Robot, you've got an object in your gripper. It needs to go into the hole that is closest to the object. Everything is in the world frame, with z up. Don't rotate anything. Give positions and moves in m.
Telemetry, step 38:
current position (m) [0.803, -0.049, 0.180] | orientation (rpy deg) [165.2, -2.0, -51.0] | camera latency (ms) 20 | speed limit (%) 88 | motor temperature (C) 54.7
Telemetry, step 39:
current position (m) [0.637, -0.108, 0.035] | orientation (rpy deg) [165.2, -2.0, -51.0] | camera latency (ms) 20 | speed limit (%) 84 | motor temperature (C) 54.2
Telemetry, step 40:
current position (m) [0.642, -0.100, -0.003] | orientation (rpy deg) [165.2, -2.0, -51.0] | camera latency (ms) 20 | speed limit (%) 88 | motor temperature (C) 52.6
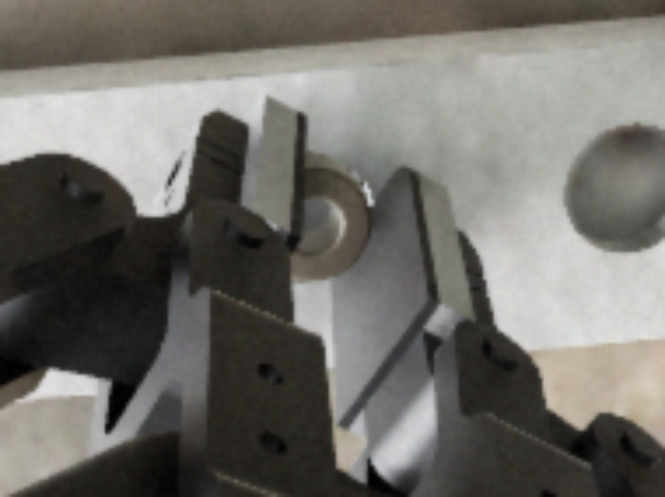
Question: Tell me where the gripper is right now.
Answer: [0.642, -0.100, -0.003]
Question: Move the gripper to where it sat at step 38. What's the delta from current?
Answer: [0.161, 0.051, 0.183]
